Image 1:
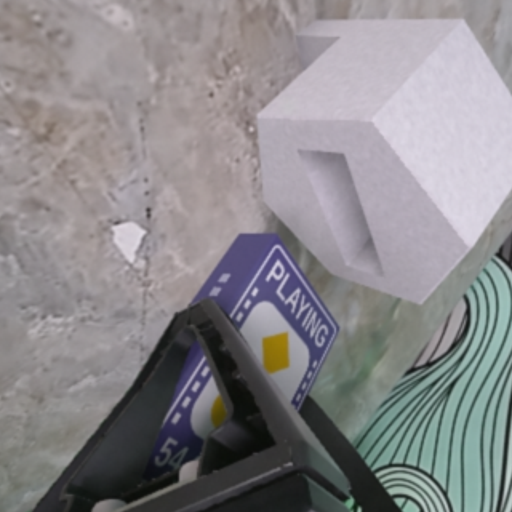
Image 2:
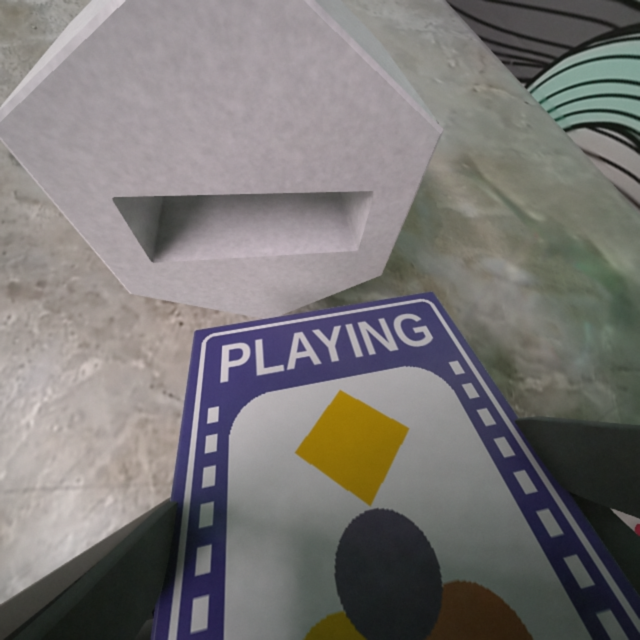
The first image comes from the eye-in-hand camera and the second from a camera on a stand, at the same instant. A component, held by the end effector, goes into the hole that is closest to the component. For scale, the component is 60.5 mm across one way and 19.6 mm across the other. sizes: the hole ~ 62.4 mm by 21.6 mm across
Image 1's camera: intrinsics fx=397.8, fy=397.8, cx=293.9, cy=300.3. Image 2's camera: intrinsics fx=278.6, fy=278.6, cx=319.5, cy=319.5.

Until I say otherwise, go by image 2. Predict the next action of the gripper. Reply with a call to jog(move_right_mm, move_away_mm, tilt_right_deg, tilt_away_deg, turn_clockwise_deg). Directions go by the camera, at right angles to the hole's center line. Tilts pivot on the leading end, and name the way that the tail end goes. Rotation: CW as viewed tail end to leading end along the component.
jog(-13.2, -13.6, -2, 12, 5)
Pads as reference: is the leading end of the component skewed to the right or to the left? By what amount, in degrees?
0 degrees
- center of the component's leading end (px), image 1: (294, 284)
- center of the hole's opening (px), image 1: (345, 219)
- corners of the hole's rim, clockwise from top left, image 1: (296, 148), (344, 153), (385, 278), (346, 265)
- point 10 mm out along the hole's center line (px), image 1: (330, 237)
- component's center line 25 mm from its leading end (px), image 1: (266, 333)
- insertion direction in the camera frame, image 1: [0.60, -0.73, 0.31]
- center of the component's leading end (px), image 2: (319, 333)
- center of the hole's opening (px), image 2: (257, 228)
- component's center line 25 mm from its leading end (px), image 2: (341, 421)
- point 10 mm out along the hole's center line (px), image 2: (259, 256)
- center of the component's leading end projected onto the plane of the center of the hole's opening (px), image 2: (306, 257)
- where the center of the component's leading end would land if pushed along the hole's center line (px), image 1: (332, 238)
